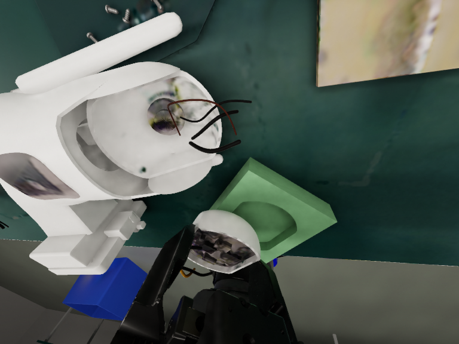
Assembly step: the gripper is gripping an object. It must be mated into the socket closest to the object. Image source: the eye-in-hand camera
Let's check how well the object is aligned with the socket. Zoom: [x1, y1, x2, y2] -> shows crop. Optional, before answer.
[120, 100, 360, 340]
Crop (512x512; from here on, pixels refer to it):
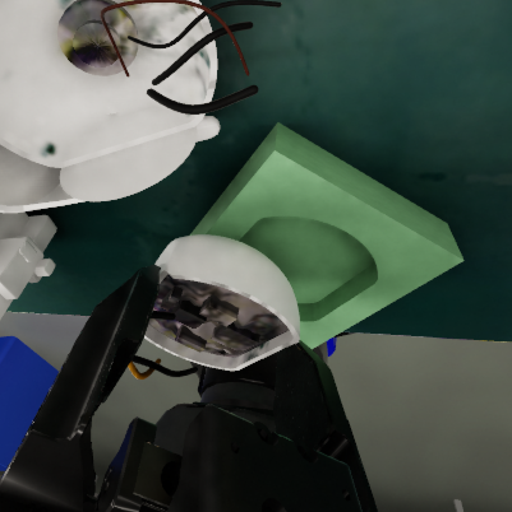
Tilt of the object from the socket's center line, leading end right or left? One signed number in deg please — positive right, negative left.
+2.9
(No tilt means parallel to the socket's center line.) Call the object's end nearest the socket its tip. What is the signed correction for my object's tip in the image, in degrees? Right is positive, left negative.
-2.9°
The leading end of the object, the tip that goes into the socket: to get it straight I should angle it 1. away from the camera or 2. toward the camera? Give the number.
1
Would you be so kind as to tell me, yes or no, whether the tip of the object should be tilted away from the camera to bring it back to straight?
Yes
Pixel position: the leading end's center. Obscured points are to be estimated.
[221, 273]
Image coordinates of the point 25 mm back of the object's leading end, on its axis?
[208, 321]
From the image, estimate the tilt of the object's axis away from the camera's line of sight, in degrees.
59.1 deg
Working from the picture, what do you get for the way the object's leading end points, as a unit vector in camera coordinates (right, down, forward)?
[0.21, -0.62, 0.76]
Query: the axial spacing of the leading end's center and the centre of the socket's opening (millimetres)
5.9 mm
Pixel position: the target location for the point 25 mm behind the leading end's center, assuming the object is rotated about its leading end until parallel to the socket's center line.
[211, 320]
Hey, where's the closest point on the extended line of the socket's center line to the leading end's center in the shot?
[291, 285]
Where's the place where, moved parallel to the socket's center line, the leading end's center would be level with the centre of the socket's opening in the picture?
[223, 263]
